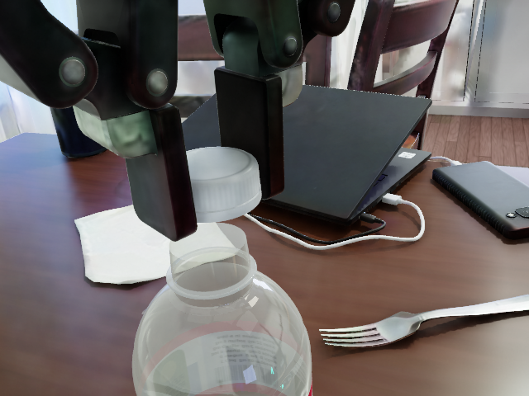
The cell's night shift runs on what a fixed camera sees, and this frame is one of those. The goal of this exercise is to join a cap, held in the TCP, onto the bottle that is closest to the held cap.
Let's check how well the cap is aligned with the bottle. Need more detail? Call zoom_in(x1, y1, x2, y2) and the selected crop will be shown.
zoom_in(110, 110, 300, 300)
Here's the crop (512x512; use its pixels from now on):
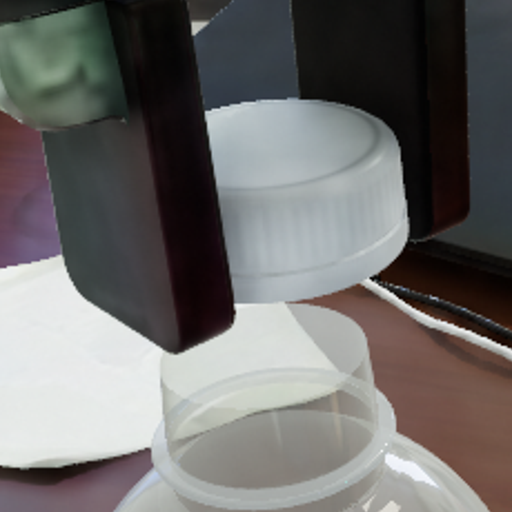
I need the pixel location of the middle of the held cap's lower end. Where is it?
[277, 240]
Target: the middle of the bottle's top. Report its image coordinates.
[263, 352]
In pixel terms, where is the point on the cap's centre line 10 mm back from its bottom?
[268, 157]
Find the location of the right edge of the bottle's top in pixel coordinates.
[367, 338]
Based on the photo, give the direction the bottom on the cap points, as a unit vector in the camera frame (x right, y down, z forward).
[0.05, 0.89, 0.45]
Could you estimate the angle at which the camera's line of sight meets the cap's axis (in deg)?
63
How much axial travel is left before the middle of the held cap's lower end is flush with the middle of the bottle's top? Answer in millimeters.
16.6 mm
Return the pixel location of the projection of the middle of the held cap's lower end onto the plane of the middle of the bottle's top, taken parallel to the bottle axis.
[293, 370]
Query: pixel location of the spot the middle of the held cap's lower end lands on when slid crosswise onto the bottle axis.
[247, 225]
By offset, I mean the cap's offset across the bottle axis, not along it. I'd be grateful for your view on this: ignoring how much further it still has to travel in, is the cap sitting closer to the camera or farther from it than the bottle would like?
closer
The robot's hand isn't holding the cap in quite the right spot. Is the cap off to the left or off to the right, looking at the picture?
It's off to the right.
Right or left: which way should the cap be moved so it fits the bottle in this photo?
left
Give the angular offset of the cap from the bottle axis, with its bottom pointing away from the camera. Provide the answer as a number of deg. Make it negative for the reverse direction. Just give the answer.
+1
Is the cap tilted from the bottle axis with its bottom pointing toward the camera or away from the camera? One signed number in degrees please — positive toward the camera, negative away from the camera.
-1
